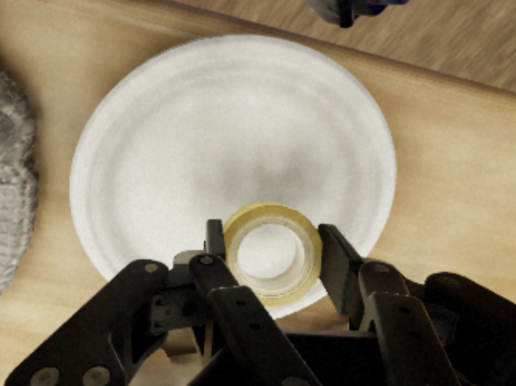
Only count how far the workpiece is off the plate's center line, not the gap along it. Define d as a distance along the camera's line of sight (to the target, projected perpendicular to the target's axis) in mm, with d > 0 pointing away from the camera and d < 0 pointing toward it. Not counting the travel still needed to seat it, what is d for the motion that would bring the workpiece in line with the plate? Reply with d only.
-17
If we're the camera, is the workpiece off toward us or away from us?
away from us
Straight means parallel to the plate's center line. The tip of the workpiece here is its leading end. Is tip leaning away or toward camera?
away
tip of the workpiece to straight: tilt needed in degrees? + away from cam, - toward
-20.8°
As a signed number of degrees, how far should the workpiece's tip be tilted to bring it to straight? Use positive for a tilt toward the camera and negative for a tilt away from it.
+20.8°
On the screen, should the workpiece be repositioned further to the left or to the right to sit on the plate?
It should be repositioned further to the left.
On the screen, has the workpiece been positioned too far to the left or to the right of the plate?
It has been positioned too far to the right.
